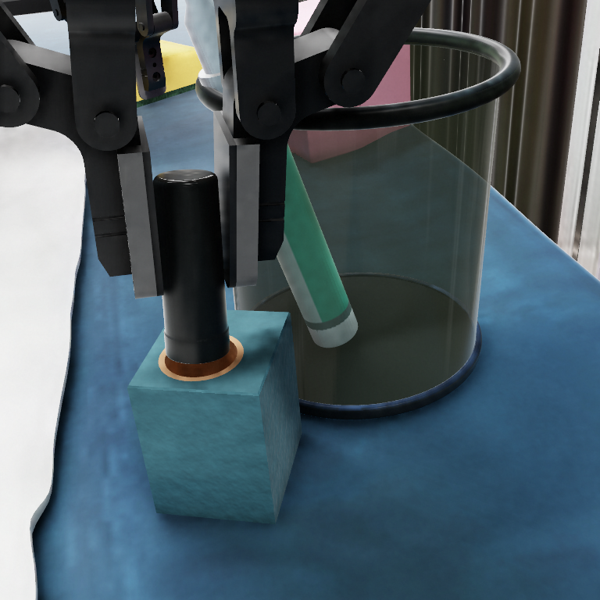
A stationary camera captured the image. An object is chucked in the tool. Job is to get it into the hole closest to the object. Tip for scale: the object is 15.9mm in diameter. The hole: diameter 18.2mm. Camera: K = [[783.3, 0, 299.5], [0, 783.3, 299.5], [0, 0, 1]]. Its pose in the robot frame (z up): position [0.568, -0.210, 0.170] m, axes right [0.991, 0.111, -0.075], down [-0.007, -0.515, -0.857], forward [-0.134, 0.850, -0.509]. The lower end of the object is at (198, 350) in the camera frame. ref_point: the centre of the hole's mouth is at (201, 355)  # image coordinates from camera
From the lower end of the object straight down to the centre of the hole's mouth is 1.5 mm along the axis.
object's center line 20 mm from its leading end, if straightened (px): (186, 281)
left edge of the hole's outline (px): (164, 362)
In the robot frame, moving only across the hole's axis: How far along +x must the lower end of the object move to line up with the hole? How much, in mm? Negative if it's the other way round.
0.5
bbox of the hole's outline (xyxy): [164, 335, 237, 377]
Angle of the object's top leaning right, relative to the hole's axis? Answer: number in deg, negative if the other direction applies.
5
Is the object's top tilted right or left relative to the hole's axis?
right
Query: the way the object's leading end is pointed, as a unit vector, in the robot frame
[-0.03, -0.17, -0.98]
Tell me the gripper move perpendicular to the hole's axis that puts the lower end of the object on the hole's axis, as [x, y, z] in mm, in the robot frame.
[0.5, 0.1, 0.0]
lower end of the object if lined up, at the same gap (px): (200, 350)
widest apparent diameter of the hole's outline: 73 px
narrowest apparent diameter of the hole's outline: 40 px
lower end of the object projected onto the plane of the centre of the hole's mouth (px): (199, 355)
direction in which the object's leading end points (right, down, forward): [0.02, 0.93, 0.36]
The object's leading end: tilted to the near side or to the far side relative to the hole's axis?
near side
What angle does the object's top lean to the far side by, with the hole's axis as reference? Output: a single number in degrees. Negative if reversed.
9
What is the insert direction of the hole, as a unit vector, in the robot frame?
[0.00, 0.00, -1.00]
